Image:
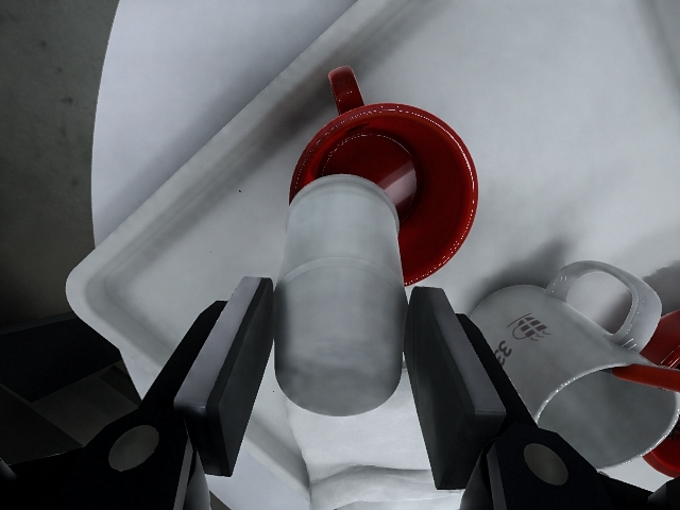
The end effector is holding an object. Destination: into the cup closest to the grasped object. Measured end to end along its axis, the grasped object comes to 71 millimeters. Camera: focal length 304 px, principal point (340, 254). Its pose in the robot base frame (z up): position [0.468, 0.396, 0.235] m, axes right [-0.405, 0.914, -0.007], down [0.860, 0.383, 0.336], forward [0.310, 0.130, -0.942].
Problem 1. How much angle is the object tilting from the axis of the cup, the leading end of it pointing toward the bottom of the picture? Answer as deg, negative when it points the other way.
-14

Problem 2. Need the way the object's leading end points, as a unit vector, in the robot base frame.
[-0.23, -0.09, -0.97]

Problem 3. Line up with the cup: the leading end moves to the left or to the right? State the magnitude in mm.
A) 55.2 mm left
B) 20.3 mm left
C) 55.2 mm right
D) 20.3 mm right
D

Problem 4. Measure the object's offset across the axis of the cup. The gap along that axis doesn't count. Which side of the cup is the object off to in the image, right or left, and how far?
Left, 20.3 mm

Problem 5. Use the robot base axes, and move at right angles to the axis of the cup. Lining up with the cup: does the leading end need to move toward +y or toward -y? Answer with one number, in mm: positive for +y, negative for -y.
17.3

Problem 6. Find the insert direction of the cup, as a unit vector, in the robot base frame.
[0.00, 0.00, -1.00]

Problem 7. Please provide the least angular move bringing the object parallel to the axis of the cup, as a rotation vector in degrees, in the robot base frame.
[5, -13, 0]

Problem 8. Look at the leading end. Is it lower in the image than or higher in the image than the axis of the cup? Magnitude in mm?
lower, 3.2 mm
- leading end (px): (342, 228)
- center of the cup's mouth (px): (384, 208)
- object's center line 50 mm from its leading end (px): (339, 318)
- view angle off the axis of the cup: 13°
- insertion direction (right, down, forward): [0.01, -0.34, 0.94]
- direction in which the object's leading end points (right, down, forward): [0.02, -0.56, 0.83]

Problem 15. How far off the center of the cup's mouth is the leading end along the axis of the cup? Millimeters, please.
Can't tell exactly when looking along the axis: roughly 18 to 34 mm. A side view would help.
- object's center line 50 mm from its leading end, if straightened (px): (341, 278)
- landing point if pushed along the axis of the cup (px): (342, 214)
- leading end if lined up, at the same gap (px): (392, 220)
